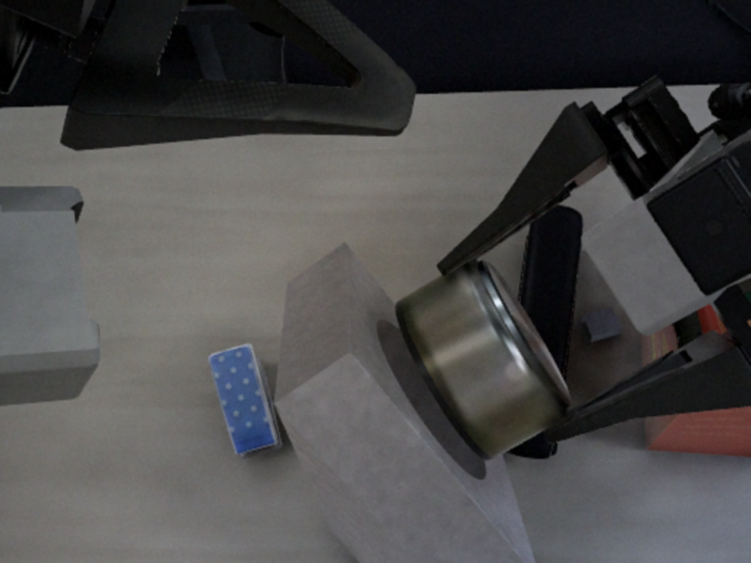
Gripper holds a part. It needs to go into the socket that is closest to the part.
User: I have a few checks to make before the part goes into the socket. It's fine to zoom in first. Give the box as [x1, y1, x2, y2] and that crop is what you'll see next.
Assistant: [270, 250, 550, 530]
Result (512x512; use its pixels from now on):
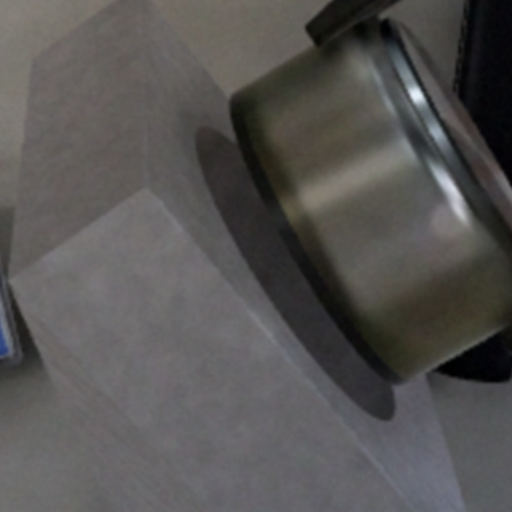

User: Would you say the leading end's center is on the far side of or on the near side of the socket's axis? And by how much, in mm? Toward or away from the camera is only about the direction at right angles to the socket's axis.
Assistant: Can't tell exactly from this view: probably between 1 mm to the near side and 11 mm to the far side. I'd look again from closer, or from another side.

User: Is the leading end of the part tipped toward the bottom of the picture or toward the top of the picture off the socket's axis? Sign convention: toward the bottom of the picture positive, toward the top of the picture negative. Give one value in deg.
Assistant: -3.5

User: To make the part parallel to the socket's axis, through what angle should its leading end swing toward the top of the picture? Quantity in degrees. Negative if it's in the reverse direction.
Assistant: -3.5

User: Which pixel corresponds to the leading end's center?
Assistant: [318, 236]

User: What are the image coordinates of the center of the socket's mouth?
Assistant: [296, 270]

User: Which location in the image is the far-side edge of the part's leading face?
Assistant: [341, 221]

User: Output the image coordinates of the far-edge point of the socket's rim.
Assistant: [323, 251]

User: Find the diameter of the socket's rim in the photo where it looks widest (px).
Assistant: 347 px

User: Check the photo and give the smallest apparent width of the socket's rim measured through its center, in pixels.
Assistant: 71 px

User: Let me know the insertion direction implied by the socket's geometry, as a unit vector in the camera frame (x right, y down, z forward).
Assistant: [-0.80, 0.56, 0.19]

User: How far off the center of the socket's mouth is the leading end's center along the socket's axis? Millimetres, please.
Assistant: 6 mm

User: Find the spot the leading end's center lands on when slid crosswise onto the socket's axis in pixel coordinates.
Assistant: [321, 253]

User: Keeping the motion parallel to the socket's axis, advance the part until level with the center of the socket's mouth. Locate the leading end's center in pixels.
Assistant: [294, 252]

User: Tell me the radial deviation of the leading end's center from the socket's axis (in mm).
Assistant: 8 mm
